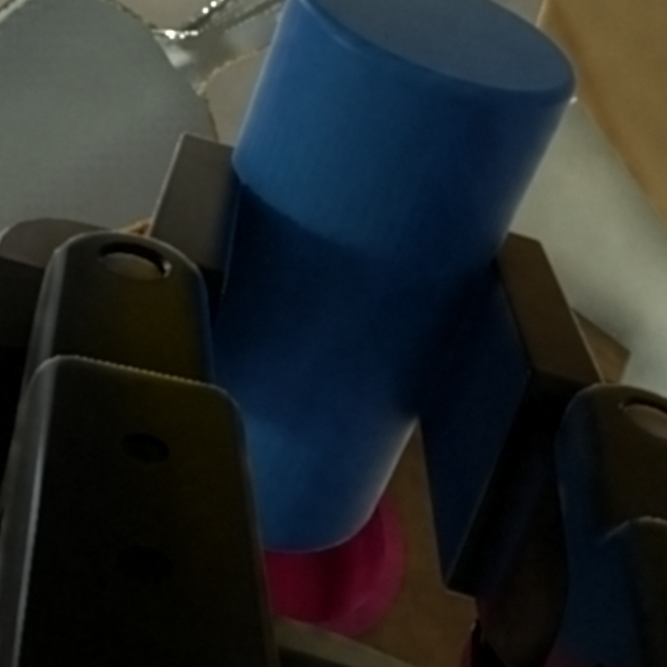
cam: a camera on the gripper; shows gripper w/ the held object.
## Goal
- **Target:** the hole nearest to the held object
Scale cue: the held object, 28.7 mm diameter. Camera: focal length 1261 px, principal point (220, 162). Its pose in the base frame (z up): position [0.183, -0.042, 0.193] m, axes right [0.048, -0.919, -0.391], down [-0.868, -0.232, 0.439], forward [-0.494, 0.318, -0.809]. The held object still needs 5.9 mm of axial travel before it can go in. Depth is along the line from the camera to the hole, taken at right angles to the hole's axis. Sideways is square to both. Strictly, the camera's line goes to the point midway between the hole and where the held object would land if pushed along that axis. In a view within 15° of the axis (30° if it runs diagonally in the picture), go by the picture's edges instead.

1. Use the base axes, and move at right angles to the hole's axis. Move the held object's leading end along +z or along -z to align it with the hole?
-z
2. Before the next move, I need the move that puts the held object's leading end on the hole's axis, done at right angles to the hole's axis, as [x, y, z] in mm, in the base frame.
[-2.2, -4.8, -2.1]
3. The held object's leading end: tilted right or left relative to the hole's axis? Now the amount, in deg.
Right, 13°
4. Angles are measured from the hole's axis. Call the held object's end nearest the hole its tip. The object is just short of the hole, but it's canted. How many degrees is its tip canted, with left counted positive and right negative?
-13°
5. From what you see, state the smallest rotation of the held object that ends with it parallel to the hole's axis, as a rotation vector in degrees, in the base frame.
[-3, -6, -12]
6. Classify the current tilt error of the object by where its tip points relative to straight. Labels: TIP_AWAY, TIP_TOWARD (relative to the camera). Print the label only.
TIP_TOWARD
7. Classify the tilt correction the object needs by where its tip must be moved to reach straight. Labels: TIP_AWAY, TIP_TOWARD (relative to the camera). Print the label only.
TIP_AWAY
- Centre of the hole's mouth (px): (276, 503)
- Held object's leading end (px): (256, 461)
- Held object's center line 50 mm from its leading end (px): (409, 89)
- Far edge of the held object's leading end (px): (308, 405)
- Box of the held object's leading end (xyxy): [137, 378, 373, 556]
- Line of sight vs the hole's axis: 44°
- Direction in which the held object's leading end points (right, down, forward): [-0.29, 0.84, 0.46]
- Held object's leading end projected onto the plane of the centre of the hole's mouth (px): (234, 488)
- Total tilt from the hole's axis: 14°
